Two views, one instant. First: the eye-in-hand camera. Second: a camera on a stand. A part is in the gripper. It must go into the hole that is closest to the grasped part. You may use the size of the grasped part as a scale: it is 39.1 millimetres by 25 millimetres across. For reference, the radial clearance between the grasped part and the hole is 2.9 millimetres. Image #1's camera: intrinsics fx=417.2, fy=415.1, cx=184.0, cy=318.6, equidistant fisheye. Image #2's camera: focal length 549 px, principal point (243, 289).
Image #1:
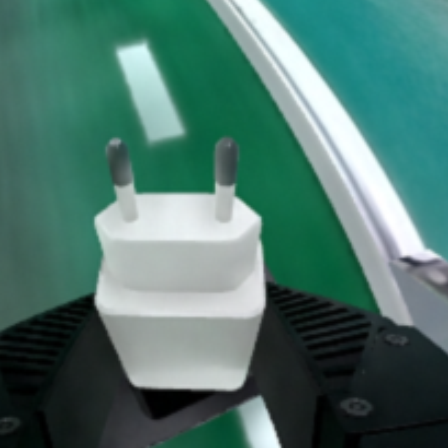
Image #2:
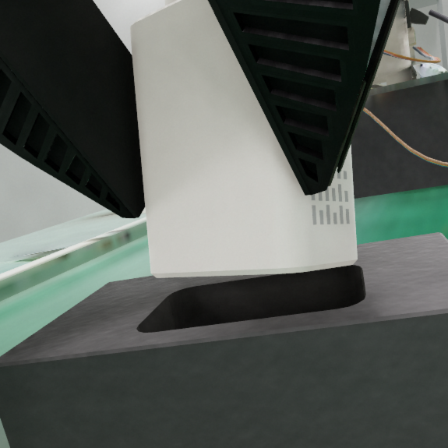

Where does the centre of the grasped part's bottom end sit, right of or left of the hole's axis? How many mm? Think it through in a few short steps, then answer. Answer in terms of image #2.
Bottom at (251, 272), hole at (254, 295)
Gap along the axis ≈ 5.1 mm
Pushed straight in, it lands at (256, 295)
Its miss has a component of 1.3 px right
Scale that way ≈ 4.8 px/mm
Offset = 1.3 / 4.8 = 0.3 mm
Answer: Right, 0.3 mm
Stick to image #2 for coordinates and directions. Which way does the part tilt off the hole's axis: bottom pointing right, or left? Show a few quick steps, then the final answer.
Bottom at (251, 272)
30 mm back along its center line: (240, 124)
If it were straight, that would be at (222, 122)
The difference has a component of 18.1 px right
At about 5.08 px/mm, that's 18.1 / 5.08 = 3.6 mm
Its upper end leans asin(3.6 / 30) = 7° that way, so its bottom points left
Answer: Left
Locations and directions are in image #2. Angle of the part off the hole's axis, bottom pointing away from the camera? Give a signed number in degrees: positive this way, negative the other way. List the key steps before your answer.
If it were straight, the part would be seen about 77° from end-on
It's seen about 87° from end-on
Its upper end leans 87 - 77 = 10° farther from the camera, so its bottom points closer to the camera
Answer: -10
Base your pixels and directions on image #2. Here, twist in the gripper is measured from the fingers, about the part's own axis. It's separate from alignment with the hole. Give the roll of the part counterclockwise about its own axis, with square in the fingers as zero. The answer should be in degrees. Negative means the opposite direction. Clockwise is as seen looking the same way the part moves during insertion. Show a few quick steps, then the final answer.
Across its bottom, its midline runs from (184, 274) to (334, 269)
Square in the fingers, that would run from (179, 275) to (339, 268)
So it's rolled about 5° clockwise
Answer: -5
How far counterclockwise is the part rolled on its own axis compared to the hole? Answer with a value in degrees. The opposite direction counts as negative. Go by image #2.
-28
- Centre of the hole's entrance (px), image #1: (187, 359)
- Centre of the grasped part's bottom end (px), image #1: (187, 355)
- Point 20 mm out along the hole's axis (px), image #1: (186, 347)
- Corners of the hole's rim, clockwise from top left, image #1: (113, 347), (224, 296), (263, 370), (148, 425)
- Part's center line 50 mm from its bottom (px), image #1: (181, 272)
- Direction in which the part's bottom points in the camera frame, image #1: [0.04, 0.47, 0.88]
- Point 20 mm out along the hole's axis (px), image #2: (236, 200)
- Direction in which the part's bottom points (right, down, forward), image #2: [0.07, 0.99, 0.07]
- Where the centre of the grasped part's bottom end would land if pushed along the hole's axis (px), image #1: (188, 358)
